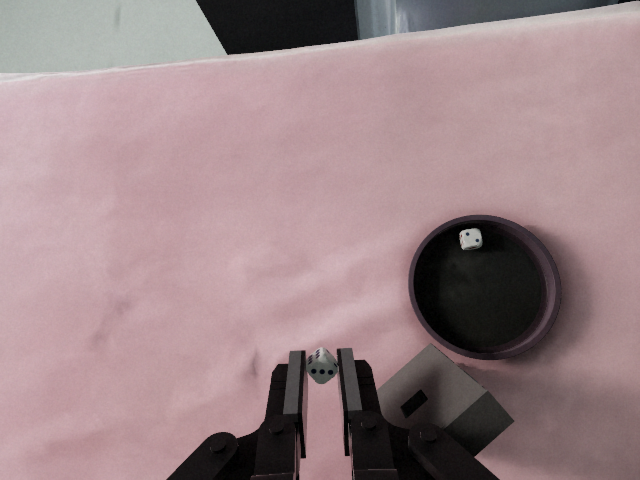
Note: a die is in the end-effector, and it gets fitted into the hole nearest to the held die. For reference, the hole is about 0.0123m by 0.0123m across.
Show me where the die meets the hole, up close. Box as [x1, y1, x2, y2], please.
[310, 310, 480, 480]
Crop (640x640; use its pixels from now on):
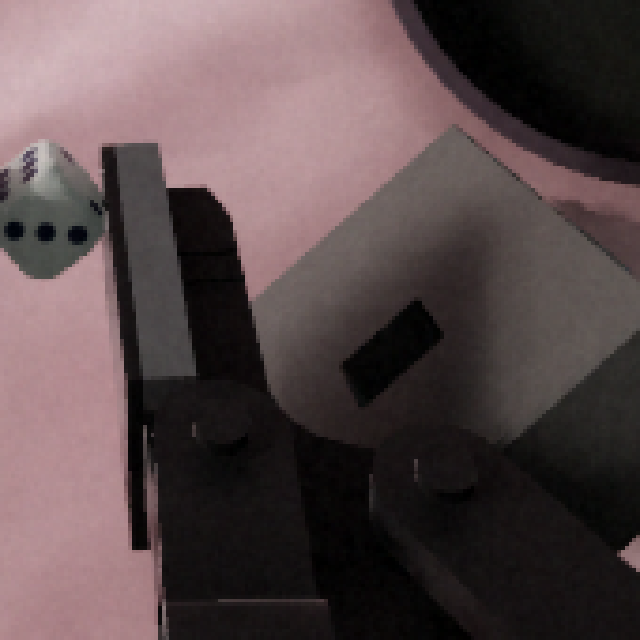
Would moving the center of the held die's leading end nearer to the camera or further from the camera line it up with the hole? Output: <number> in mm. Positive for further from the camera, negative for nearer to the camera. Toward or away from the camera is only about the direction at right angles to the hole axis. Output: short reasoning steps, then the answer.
Leading end at (74,242), hole at (390,351)
Gap along the axis ≈ 32.1 mm
Pushed straight in, it lands at (257,454)
Its miss has a component of 20.3 px further from the camera
Scale that way ≈ 3.82 px/mm
Offset = 20.3 / 3.82 = 5.3 mm
Answer: -5.3
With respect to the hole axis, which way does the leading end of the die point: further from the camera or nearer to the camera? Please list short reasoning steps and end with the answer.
If it were straight, the die would be seen about 76° from end-on
It's seen about 67° from end-on
Its rear end leans 76 - 67 = 9° nearer to the camera, so its leading end points further from the camera
Answer: Further
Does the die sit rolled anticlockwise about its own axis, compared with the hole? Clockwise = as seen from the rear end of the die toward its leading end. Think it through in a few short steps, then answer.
Across its leading end, its midline runs from (38,269) to (110,214)
Matched to the hole, that would run from (38,272) to (109,211)
So it's rolled about 7° clockwise
Answer: No
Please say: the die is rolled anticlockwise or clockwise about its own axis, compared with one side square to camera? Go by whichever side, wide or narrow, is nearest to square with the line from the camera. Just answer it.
Clockwise
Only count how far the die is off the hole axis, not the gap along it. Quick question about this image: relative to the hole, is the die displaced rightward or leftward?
It's displaced leftward.
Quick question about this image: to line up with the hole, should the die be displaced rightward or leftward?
It should be displaced rightward.
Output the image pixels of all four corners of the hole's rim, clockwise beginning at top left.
(338,366), (417,297), (445,335), (361,410)
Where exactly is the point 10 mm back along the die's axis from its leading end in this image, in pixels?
(19,180)
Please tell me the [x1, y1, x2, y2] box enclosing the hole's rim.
[338, 297, 445, 410]
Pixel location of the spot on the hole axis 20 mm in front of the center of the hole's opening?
(274,217)
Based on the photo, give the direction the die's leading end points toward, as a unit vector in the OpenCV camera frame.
[0.63, 0.76, 0.15]
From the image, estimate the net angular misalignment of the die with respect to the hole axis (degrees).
10°
